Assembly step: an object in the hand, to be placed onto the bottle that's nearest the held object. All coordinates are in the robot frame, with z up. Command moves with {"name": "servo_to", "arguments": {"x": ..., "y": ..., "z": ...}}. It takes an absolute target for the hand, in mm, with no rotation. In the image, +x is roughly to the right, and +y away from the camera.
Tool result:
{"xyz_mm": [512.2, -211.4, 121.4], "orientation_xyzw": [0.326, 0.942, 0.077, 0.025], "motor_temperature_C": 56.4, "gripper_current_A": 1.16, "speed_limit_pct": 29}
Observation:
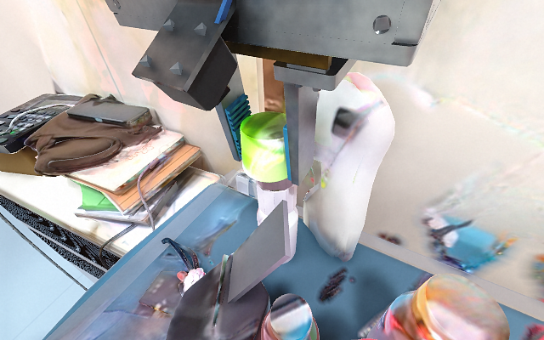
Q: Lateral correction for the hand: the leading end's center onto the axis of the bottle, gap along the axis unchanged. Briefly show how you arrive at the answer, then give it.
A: Now at [512.2, -211.4, 121.4]
Move by [4.9, 6.0, 0.0]
x: 512.2 + 4.9 = 517.1
y: -211.4 + 6.0 = -205.4
z: 121.4 + 0.0 = 121.4
So: {"name": "servo_to", "arguments": {"x": 517.1, "y": -205.4, "z": 121.4}}
